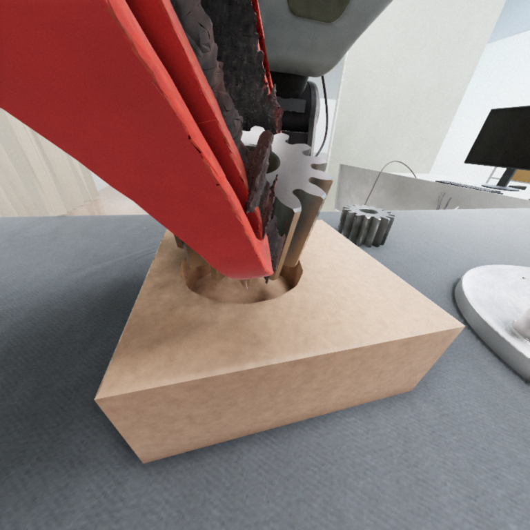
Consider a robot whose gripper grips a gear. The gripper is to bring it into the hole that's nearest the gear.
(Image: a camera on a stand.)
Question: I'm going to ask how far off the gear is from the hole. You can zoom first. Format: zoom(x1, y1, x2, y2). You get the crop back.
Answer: zoom(50, 120, 310, 380)
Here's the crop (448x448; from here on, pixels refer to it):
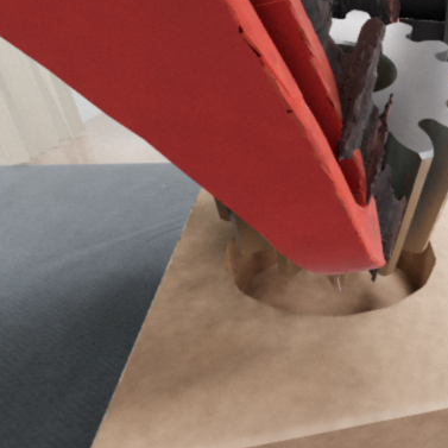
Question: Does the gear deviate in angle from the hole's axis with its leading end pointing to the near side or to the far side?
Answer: Far side
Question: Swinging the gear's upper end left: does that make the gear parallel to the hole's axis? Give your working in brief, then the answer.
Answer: Leading end at (333, 194)
10 mm back along its center line: (336, 152)
If it were straight, that would be at (333, 143)
The difference has a component of 3.0 px right
At about 5.61 px/mm, that's 3.0 / 5.61 = 0.5 mm
Its upper end leans asin(0.5 / 10) = 3° that way, so its leading end points left
=> Yes
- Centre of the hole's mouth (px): (333, 246)
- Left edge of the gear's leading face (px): (219, 187)
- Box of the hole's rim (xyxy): [224, 203, 435, 316]
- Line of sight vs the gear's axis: 46°
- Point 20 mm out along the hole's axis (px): (333, 154)
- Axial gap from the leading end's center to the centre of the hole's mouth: 12.2 mm
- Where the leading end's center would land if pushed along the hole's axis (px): (333, 246)
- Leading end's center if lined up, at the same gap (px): (333, 193)
